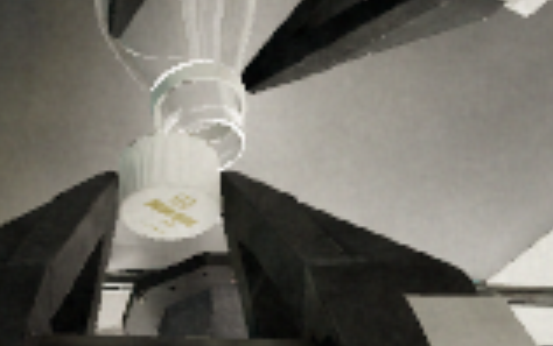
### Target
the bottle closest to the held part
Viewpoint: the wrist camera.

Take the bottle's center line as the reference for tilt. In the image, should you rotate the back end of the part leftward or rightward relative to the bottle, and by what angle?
Rightward, 6°
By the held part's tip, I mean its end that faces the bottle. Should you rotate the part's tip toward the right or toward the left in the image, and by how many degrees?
Toward the left, 6°
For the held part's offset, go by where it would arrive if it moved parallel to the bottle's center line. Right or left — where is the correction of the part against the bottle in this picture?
Right
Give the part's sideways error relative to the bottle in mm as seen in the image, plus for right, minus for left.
-12.0 mm
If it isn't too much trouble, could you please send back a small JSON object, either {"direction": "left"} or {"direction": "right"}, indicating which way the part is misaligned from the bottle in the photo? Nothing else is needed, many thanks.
{"direction": "left"}
